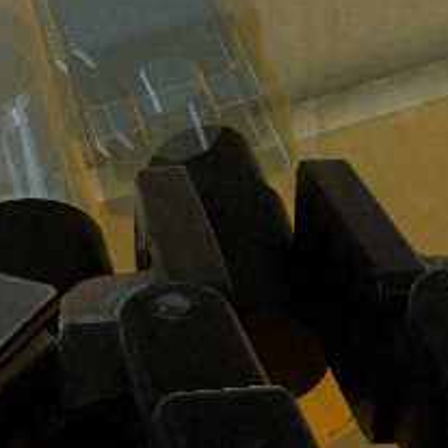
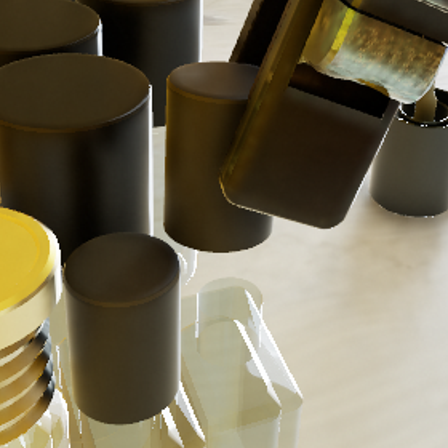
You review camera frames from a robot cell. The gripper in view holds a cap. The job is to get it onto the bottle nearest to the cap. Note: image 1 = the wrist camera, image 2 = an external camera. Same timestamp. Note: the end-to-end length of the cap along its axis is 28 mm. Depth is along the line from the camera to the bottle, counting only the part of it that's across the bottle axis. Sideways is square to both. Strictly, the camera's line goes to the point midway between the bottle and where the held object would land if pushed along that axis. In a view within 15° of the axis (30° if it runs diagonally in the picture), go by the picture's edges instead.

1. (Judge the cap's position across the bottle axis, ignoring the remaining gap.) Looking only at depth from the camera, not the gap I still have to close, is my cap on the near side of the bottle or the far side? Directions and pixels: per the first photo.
It's on the far side.
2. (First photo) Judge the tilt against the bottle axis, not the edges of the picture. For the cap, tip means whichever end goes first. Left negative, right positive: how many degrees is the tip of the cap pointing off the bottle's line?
5°
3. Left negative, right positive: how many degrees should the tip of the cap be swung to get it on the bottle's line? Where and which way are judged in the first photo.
-5°
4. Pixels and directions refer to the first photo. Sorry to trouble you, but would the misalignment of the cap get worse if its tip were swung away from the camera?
Yes
